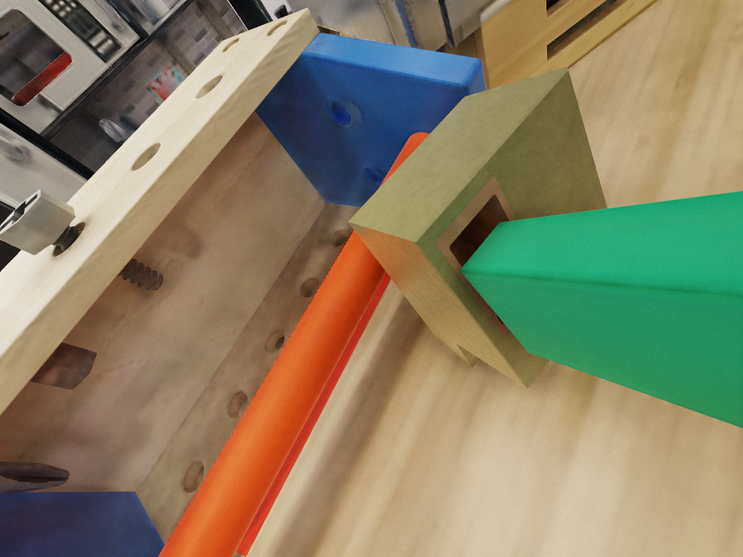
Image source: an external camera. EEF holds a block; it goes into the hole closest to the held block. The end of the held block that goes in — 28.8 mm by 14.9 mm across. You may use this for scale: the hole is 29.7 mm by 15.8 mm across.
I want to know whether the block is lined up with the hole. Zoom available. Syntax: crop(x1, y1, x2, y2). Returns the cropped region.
crop(350, 80, 740, 470)
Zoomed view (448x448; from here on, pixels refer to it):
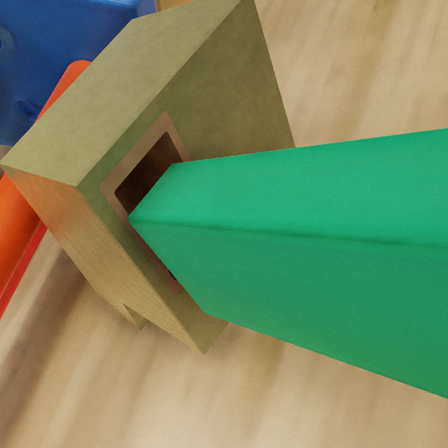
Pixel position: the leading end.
(188, 241)
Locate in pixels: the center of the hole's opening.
(171, 212)
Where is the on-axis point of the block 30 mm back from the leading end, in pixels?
(376, 267)
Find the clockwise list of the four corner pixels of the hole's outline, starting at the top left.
(166, 130), (217, 228), (175, 281), (113, 192)
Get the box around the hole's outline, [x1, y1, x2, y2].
[113, 130, 217, 281]
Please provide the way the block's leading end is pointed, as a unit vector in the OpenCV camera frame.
[-0.35, -0.07, 0.93]
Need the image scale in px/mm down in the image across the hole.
5.0
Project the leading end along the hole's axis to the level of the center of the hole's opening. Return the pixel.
(171, 235)
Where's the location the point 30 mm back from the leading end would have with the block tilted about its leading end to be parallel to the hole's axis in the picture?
(381, 310)
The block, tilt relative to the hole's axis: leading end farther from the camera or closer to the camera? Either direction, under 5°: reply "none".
Farther
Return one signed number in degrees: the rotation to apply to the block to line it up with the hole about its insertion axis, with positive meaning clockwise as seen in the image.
-2
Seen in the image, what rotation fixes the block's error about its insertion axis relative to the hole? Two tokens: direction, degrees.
anticlockwise 2
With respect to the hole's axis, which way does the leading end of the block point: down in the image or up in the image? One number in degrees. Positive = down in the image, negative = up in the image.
9
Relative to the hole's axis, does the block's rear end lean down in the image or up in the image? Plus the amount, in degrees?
Up, 9°
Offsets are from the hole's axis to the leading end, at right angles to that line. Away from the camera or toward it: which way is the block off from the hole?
away
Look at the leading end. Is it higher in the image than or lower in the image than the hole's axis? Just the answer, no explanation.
Lower
